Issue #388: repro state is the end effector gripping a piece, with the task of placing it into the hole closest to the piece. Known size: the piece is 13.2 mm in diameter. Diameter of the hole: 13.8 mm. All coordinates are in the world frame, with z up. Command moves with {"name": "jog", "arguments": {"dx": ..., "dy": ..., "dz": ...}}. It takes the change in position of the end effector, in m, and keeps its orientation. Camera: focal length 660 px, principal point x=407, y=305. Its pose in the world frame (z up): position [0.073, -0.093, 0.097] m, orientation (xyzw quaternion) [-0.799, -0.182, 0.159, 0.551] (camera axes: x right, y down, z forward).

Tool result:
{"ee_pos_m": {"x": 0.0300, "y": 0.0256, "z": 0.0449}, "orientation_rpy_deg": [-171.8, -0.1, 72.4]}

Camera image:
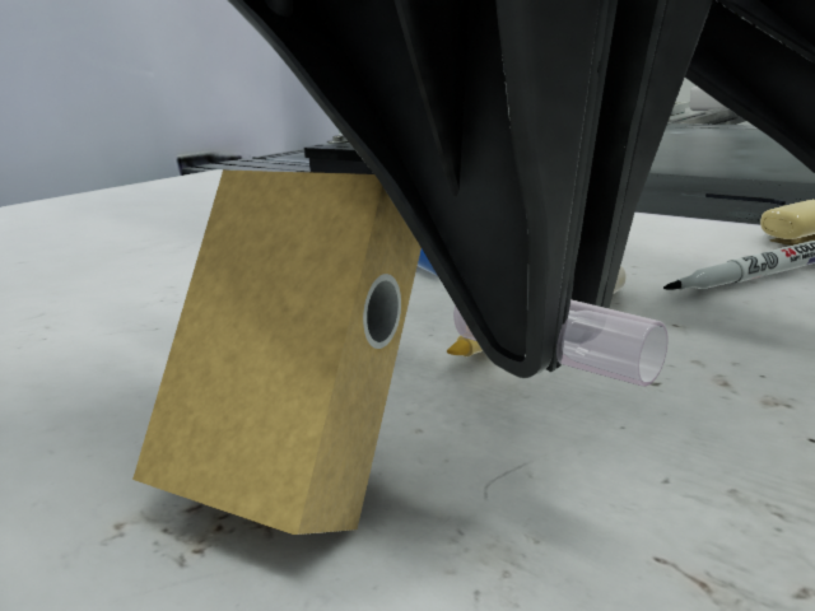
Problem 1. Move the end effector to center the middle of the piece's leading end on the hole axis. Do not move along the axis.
{"name": "jog", "arguments": {"dx": 0.0000, "dy": -0.0046, "dz": -0.0016}}

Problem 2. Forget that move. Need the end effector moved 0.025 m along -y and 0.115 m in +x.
{"name": "jog", "arguments": {"dx": 0.1150, "dy": -0.0250, "dz": 0.0000}}
